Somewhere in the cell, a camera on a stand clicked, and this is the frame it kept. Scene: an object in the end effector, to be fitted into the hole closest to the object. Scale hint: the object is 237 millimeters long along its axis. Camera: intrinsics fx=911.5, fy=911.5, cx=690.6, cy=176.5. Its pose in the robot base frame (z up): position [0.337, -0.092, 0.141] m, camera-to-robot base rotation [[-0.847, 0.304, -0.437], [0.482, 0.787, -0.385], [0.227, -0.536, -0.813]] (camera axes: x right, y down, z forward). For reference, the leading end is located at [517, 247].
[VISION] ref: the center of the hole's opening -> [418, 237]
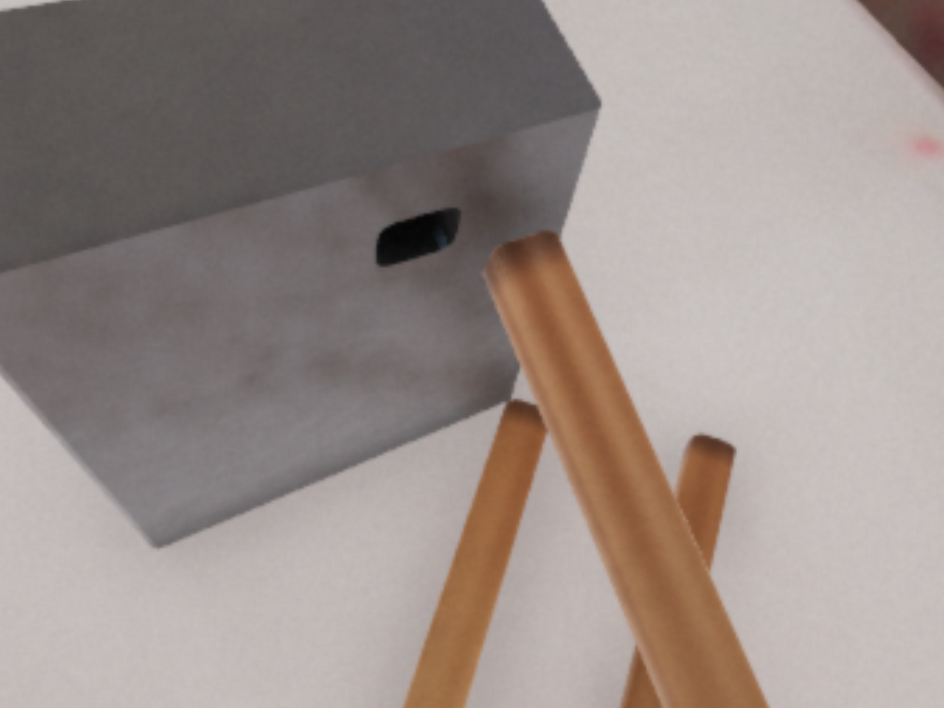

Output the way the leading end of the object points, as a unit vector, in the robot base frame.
[-0.01, -0.99, 0.15]
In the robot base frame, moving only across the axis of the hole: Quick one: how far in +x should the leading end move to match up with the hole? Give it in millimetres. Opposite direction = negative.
9
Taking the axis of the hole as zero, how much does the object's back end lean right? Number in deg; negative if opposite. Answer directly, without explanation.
-3
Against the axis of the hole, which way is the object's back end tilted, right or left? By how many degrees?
Left, 3°
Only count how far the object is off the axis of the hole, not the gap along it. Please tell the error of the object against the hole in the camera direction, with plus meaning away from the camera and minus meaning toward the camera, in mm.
+5 mm
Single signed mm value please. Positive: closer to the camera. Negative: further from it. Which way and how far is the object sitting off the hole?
-5
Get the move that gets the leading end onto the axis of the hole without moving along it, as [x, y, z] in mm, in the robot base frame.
[9.1, 0.0, 2.7]
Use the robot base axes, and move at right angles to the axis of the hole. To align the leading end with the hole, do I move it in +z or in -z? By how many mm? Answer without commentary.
+z, 3 mm
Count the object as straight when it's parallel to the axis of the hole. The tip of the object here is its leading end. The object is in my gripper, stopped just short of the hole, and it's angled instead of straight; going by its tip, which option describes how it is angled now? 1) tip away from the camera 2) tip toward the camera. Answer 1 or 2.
2
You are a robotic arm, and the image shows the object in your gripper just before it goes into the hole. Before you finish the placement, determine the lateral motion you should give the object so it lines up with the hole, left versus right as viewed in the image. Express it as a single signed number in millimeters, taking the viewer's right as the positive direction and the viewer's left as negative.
-8 mm
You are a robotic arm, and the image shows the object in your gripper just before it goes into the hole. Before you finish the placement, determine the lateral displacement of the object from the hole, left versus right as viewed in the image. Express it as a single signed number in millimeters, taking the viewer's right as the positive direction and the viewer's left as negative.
+8 mm
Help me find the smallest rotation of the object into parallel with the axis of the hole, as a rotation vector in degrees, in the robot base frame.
[9, 0, 1]
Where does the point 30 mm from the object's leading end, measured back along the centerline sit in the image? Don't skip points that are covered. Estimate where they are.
[638, 527]
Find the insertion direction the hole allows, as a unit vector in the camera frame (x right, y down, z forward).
[-0.48, -0.79, 0.38]
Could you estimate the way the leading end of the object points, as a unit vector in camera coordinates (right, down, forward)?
[-0.43, -0.86, 0.26]
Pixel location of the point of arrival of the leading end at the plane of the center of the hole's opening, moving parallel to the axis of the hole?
[504, 221]
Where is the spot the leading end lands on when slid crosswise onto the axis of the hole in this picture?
[431, 266]
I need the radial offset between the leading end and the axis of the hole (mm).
10 mm
